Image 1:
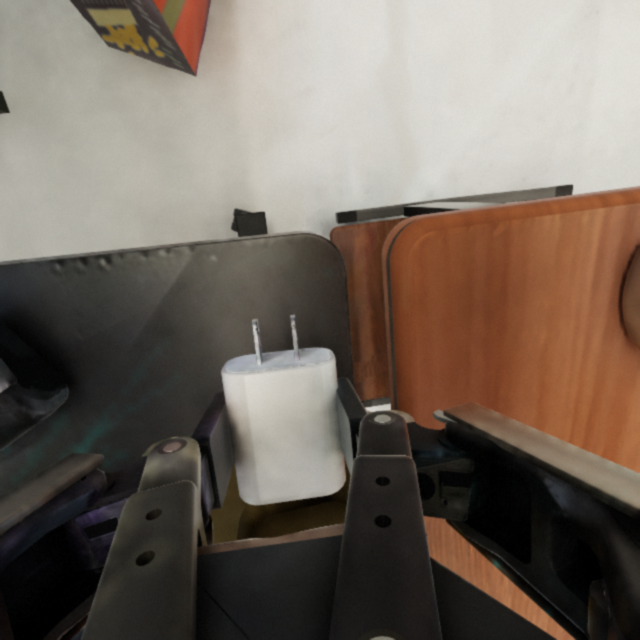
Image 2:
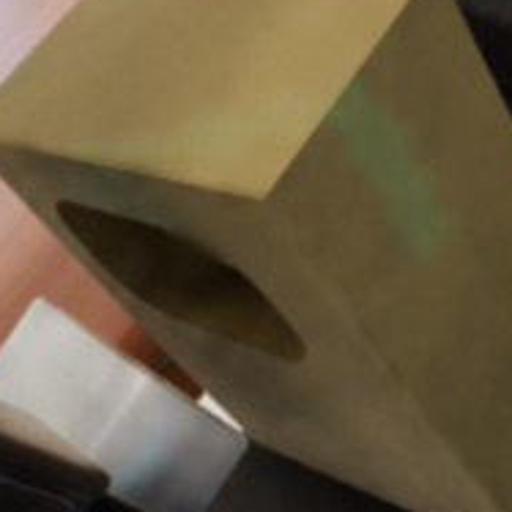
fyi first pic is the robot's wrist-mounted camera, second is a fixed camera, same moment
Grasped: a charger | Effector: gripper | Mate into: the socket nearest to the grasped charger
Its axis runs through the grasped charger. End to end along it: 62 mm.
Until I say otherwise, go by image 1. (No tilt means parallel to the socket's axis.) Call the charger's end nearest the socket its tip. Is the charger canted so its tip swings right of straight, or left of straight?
Left
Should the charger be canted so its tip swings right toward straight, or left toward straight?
Right
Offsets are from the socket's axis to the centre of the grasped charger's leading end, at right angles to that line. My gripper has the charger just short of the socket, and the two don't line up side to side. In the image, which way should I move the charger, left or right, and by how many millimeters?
Left, 2.9 mm
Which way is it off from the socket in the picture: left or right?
Right
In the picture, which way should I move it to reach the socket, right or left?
left
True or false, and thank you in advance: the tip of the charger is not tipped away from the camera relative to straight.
True
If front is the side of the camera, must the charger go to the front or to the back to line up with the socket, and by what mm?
To the front, 5.2 mm.
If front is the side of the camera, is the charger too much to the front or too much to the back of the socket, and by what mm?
Too much to the back, 5.2 mm.
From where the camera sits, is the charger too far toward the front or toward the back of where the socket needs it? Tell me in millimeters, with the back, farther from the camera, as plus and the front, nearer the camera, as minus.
+5.2 mm
